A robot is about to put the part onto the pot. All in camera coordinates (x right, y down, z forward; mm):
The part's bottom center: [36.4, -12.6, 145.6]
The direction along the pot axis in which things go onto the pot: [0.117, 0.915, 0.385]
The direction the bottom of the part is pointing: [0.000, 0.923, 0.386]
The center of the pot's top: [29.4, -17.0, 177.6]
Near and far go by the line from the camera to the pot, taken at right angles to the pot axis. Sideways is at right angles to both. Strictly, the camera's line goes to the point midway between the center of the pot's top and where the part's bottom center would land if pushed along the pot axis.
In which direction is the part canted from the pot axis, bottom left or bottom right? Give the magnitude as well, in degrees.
6.6 deg left

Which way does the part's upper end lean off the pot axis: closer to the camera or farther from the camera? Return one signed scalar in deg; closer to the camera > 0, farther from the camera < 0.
-1.3

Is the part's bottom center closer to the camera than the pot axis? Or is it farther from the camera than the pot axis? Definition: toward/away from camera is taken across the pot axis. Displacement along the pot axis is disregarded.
closer

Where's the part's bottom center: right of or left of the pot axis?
right
